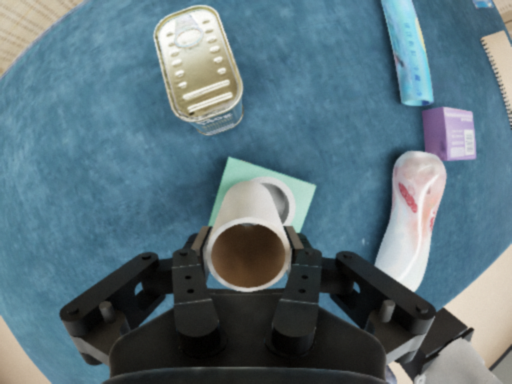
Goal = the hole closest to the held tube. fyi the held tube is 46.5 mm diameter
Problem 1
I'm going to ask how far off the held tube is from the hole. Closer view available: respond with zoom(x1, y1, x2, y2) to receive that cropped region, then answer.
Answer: zoom(180, 160, 310, 290)
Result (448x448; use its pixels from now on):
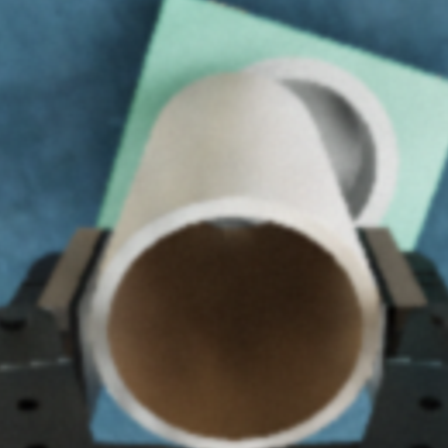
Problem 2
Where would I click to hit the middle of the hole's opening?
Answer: (290, 167)
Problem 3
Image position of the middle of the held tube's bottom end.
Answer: (234, 158)
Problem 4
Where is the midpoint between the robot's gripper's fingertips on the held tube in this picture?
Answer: (232, 284)
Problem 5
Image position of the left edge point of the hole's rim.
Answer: (201, 168)
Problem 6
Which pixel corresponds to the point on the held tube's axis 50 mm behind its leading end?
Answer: (234, 227)
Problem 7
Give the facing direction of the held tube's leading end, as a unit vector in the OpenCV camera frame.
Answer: [-0.03, -0.23, 0.97]
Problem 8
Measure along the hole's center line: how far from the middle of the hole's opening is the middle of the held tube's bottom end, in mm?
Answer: Can't tell exactly from nearly end-on: about 0 to 15 mm. A look from the side would help.
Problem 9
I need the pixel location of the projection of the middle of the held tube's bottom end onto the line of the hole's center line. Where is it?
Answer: (292, 172)
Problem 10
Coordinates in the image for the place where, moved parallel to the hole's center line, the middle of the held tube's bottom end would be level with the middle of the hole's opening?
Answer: (233, 153)
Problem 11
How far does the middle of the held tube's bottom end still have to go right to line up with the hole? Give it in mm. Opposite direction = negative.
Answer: 15.5
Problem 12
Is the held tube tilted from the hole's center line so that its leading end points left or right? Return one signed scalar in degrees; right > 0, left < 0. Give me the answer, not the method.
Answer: 1
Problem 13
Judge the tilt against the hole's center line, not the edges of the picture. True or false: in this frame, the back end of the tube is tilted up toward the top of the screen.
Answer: False
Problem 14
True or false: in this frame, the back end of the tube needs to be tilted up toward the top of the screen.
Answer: True
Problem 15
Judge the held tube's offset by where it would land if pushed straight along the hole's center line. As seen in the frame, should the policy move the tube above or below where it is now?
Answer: Below
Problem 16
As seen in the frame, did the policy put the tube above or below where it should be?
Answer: Above
